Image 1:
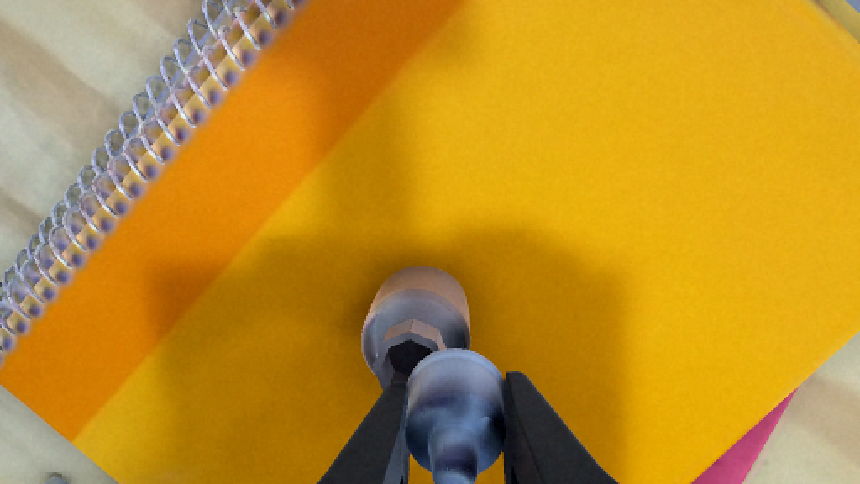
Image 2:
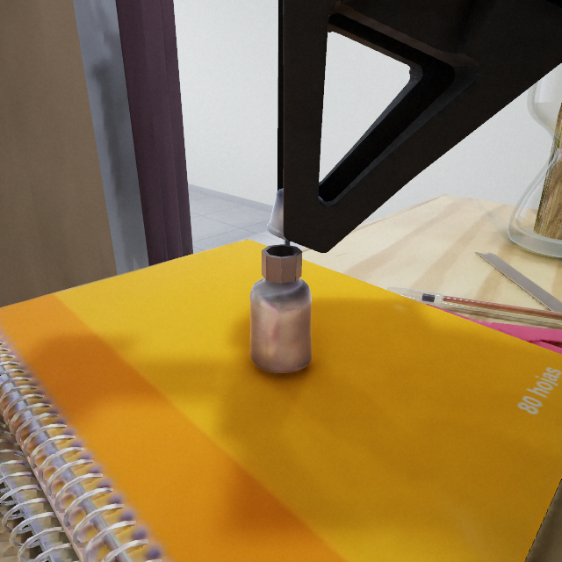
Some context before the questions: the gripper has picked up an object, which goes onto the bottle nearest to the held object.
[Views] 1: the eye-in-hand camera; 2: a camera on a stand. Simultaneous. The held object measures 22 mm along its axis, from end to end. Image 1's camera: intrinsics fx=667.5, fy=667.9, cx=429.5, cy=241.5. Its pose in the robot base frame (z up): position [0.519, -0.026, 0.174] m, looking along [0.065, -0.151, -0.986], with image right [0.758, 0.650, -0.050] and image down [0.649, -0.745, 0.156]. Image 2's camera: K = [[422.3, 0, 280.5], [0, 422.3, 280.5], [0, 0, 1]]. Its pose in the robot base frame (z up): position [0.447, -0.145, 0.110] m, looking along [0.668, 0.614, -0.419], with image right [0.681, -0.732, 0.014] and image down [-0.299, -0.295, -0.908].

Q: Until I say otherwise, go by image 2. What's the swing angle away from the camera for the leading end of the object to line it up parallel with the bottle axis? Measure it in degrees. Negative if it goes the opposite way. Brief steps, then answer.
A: If it were straight, the object would be seen about 72° from end-on
It's seen about 72° from end-on
Its tail end leans 72 - 72 = 0°
Answer: 0
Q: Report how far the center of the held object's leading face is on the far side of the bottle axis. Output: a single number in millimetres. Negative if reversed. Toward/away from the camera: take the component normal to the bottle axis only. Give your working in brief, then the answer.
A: Image 2: leading end at [291, 233], bottle at [281, 251]
Image 1: leading end at [456, 391], bottle at [409, 367]
Let g be the gap along the axis, d the offset away from image 2's camera, and s the offset to the right in image 2
s ≈ 3.2 mm
In image 2 it looks 5.7 mm out along the axis: 0.94 g + 0.35 d = 5.7
In image 1 it looks 8.7 mm across the axis (right is positive): 0.97 d + 0.24 s = 8.7
Solving: g = 3.0 mm, d = 8.2 mm
Answer: 8.2
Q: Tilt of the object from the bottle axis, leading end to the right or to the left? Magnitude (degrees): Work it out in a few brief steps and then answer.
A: Leading end at [291, 233]
10 mm back along its center line: [299, 204]
If it were straight, that would be at [292, 203]
The difference has a component of 6.4 px to the right
At about 3.14 px/mm, that's 6.4 / 3.14 = 2.0 mm
Its tail end leans asin(2.0 / 10) = 12° that way, so its leading end points to the left
Answer: Left, 12 degrees
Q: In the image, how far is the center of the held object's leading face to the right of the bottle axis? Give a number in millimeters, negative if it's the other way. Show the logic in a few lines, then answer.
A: Leading end at [291, 233], bottle at [281, 251]
Gap along the axis ≈ 3.1 mm
Pushed straight on, it lands at [291, 242]
Its miss has a component of 9.8 px to the right
Scale that way ≈ 3.1 px/mm
Offset = 9.8 / 3.1 = 3.2 mm
Answer: 3.2
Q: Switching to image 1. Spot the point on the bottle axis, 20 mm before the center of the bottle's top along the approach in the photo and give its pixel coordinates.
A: [398, 414]
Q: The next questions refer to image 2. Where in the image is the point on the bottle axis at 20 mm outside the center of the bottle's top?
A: [282, 187]
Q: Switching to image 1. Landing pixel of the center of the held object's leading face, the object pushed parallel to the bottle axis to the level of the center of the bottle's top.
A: [457, 384]
